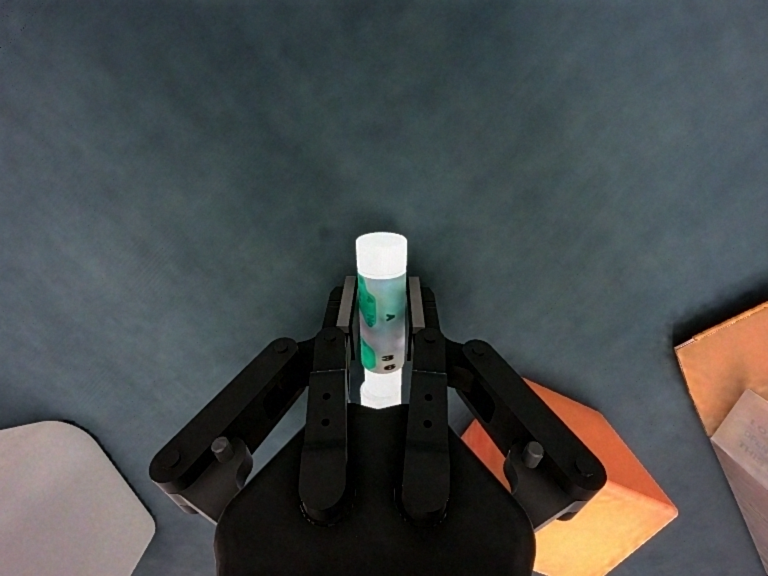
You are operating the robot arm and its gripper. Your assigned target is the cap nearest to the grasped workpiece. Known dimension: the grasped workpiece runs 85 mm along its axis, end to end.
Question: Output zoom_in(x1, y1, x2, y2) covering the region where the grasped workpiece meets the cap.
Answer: zoom_in(260, 210, 490, 440)
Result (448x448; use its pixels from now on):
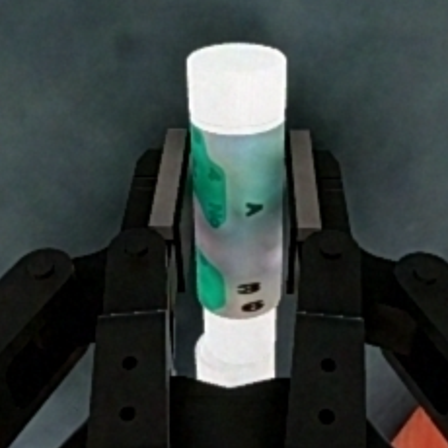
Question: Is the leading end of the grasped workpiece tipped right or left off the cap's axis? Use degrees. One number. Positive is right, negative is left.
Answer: -1
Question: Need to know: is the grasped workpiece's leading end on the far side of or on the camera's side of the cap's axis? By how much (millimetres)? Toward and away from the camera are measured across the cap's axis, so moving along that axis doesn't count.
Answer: Camera's side, 4.8 mm
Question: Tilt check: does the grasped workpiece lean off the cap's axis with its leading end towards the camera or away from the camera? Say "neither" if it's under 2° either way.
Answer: Away
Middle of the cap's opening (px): (234, 346)
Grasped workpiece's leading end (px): (240, 339)
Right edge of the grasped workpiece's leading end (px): (274, 338)
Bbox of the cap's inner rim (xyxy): [200, 326, 268, 369]
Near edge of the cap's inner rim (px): (235, 370)
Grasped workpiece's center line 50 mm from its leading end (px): (238, 187)
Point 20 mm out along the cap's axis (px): (232, 290)
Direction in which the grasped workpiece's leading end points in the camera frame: [0.01, 0.90, 0.43]
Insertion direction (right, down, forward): [0.03, 0.93, 0.38]
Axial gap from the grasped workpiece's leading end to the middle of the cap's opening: 6.5 mm
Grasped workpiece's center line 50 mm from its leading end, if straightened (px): (233, 182)
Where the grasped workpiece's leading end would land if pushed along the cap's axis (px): (240, 357)
